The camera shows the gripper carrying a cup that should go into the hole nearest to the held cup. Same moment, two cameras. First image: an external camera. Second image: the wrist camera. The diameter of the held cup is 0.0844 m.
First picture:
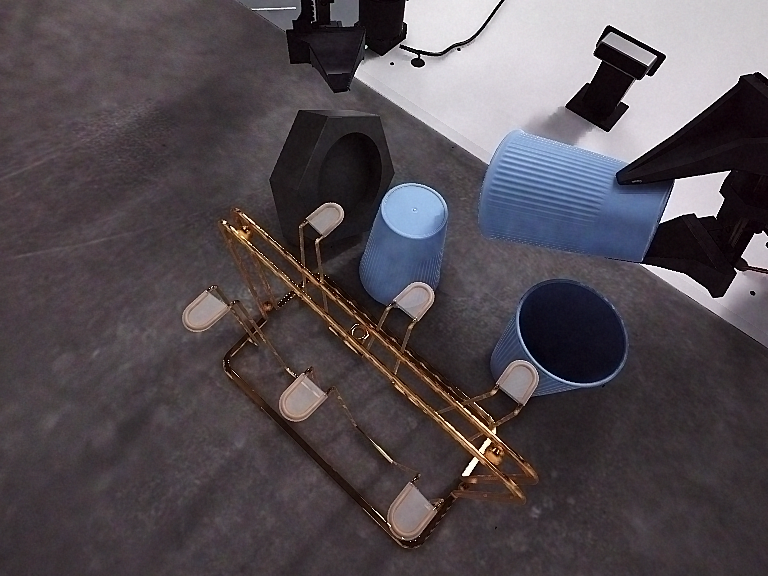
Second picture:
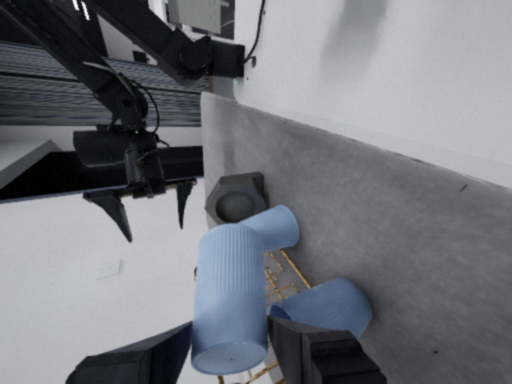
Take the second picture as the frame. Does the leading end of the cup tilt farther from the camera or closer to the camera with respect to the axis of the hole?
Farther

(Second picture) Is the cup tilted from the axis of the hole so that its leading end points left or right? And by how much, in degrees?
0 degrees

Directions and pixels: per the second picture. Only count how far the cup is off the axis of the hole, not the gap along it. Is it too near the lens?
Yes

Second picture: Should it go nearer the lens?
No
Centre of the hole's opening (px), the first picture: (351, 180)
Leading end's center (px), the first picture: (503, 186)
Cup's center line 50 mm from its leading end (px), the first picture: (568, 201)
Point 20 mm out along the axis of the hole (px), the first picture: (367, 185)
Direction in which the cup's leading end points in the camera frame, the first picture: [-0.79, -0.33, 0.51]
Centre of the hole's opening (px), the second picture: (236, 208)
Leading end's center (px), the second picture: (231, 249)
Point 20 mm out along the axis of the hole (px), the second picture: (236, 214)
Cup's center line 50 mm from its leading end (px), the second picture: (231, 285)
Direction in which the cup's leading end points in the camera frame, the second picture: [-0.12, -0.46, 0.88]
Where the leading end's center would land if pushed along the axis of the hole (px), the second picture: (232, 194)
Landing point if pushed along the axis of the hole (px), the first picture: (372, 152)

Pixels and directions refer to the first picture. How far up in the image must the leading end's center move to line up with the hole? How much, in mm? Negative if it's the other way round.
-30.1
